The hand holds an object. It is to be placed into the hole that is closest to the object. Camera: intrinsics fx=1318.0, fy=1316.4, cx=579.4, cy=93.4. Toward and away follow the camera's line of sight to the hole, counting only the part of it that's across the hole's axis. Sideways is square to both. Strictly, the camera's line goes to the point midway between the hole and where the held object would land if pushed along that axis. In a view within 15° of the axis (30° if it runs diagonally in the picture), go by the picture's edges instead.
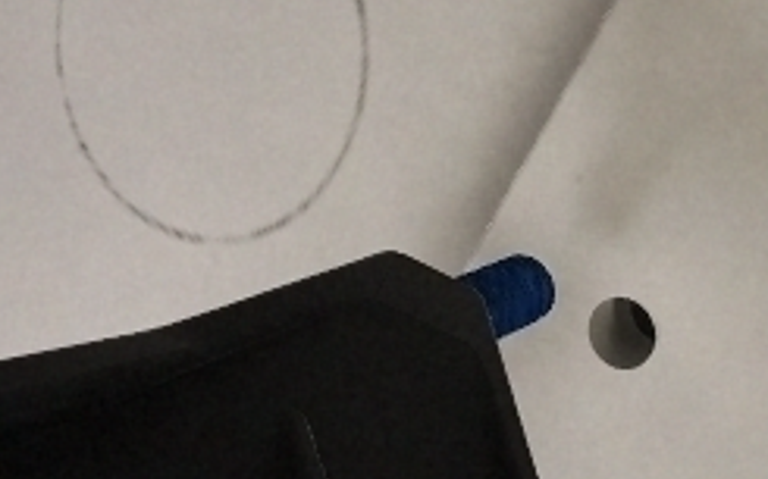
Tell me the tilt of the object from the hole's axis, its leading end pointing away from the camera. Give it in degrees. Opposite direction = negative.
-4

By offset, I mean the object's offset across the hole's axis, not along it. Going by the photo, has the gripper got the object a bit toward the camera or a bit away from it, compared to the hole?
A bit away from the camera, 2.4 mm.

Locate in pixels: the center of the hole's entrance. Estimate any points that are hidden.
x=621, y=333

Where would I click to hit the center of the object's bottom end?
x=525, y=287

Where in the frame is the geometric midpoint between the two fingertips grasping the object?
x=383, y=320

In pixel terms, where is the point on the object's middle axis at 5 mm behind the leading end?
x=502, y=297

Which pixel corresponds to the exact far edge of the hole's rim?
x=592, y=347

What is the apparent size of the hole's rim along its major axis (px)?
73 px

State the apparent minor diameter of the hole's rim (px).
64 px

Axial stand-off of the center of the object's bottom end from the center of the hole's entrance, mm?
12.2 mm

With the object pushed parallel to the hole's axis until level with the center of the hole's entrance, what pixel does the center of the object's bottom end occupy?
x=569, y=268
